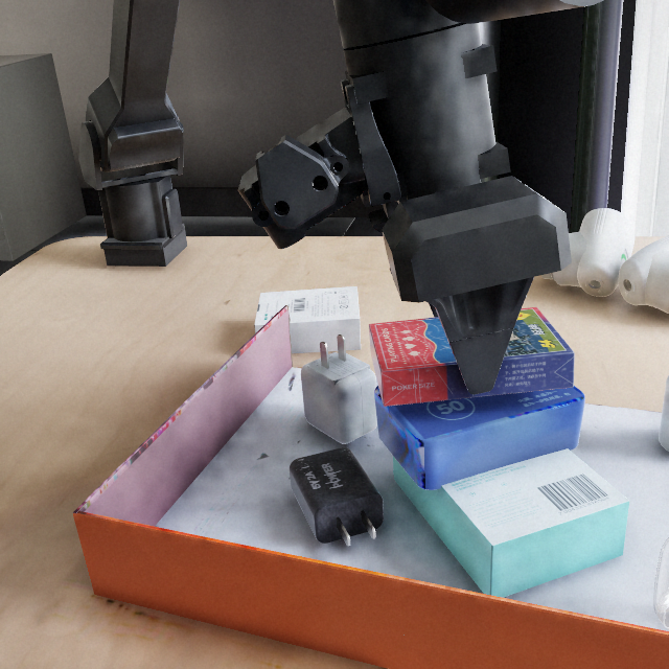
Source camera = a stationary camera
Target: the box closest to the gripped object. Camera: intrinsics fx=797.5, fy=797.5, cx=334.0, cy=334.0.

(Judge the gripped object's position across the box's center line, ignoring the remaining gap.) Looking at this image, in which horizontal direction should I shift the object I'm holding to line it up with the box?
To the right.
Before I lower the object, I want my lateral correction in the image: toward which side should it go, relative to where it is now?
The right.
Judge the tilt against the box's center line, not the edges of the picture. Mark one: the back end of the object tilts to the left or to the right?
left
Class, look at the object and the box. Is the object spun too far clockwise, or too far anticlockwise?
clockwise
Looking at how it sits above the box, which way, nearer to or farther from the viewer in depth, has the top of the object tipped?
Away from the viewer
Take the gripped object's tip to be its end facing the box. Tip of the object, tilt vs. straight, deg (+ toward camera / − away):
3°
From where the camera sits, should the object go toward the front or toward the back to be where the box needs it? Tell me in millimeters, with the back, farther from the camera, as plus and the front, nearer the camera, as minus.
-5.1 mm
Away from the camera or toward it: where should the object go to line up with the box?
Toward it
